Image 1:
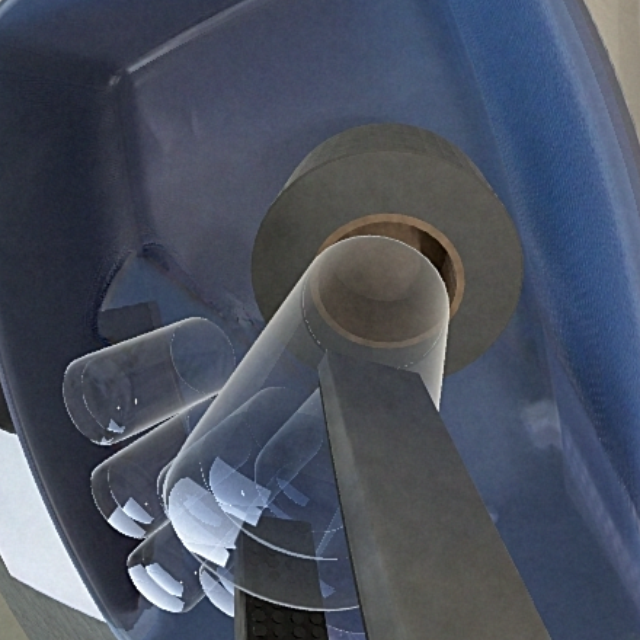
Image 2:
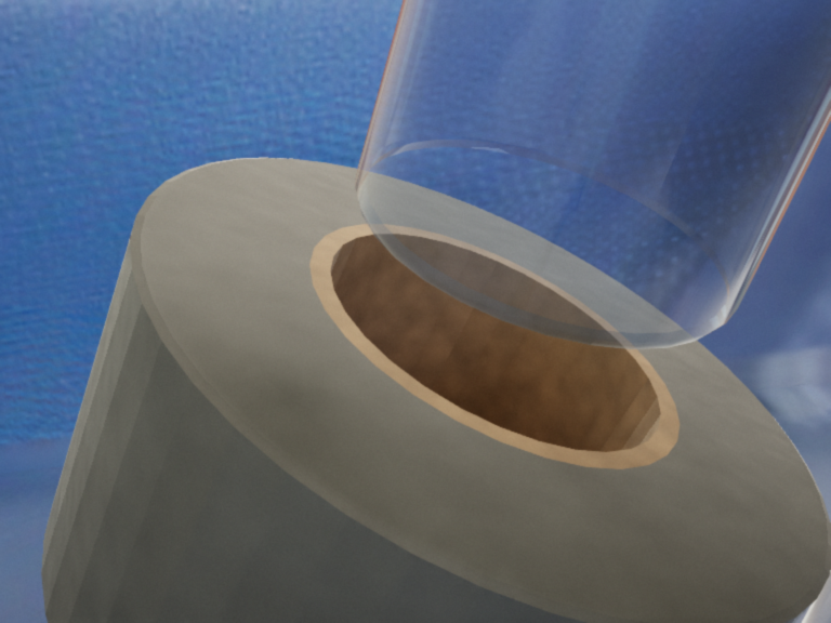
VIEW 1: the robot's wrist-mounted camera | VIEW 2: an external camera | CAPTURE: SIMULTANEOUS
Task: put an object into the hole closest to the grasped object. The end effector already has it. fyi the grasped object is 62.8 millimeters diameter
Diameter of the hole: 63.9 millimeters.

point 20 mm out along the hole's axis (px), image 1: [387, 310]
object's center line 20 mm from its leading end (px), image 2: [587, 115]
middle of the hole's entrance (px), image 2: [499, 327]
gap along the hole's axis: 21.3 mm
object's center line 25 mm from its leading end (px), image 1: [362, 334]
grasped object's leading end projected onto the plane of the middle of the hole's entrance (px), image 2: [486, 337]
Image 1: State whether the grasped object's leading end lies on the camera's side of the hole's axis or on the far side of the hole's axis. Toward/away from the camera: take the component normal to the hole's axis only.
camera's side
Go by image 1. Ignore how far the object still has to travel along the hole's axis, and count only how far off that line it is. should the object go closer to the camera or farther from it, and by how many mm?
farther from the camera, 2.0 mm
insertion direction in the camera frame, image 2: [-0.40, 0.81, 0.42]
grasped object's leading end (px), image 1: [373, 307]
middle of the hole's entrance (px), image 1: [387, 286]
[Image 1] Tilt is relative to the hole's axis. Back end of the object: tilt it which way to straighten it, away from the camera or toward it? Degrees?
Away from the camera, 9°
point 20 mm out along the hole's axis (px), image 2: [551, 232]
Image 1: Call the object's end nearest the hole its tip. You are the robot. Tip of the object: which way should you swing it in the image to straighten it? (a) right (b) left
b
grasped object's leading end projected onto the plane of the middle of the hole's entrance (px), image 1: [374, 282]
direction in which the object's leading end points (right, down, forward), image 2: [-0.24, 0.81, 0.54]
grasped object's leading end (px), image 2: [544, 231]
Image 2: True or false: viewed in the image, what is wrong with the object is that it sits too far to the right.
False
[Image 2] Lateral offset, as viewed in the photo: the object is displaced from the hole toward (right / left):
Left
